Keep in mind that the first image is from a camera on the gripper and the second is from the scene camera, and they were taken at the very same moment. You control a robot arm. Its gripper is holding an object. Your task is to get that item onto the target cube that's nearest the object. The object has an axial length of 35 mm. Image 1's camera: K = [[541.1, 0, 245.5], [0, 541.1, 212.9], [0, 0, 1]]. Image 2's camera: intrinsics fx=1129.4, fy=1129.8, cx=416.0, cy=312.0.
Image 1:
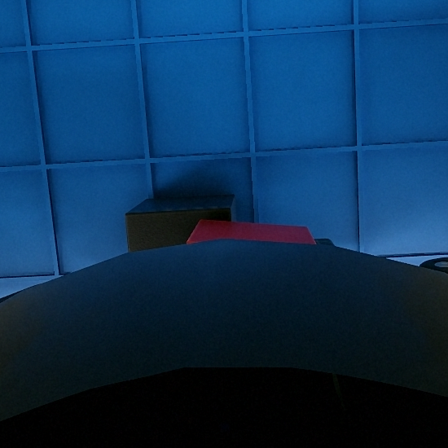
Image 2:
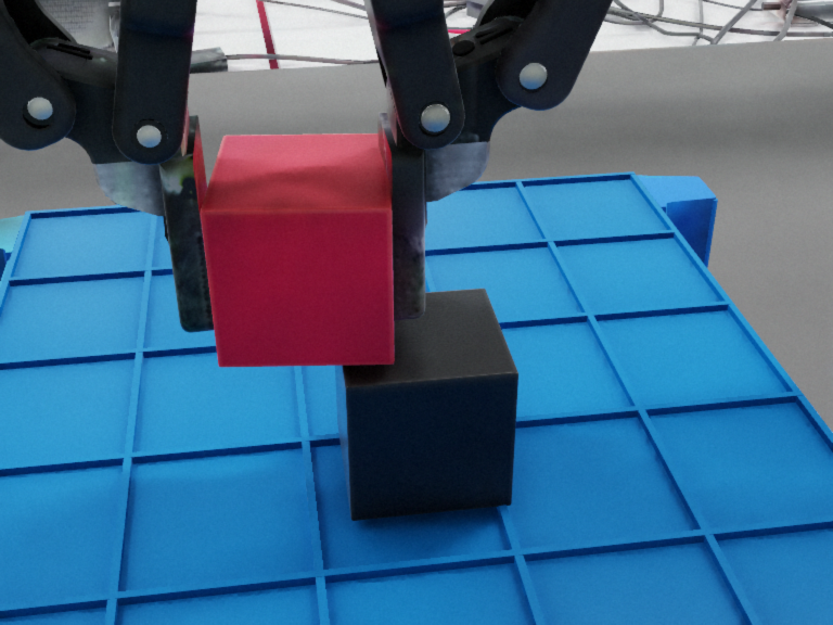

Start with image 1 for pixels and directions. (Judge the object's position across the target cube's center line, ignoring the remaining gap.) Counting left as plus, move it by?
23.0 mm
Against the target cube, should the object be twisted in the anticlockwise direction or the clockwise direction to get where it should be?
anticlockwise
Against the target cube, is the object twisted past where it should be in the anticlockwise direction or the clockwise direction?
clockwise
